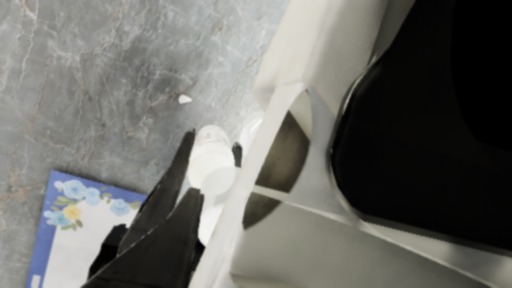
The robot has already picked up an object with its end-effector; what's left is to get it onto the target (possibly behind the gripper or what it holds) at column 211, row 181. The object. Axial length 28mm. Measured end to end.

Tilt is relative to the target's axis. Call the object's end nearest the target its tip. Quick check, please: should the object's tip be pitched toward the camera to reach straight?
No
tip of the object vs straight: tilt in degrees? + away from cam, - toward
-4°
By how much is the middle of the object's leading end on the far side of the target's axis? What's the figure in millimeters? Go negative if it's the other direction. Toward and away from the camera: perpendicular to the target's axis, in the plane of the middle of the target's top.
1.1
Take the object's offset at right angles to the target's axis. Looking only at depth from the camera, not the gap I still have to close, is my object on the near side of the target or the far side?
It's on the far side.
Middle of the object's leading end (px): x=228, y=189
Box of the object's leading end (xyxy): [200, 165, 255, 212]
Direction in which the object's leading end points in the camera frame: [-0.09, -0.42, 0.90]
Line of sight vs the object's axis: 33°
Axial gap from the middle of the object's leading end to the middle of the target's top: 5.8 mm
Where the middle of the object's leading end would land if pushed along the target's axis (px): x=228, y=183
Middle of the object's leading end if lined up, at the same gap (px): x=211, y=187
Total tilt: 4°
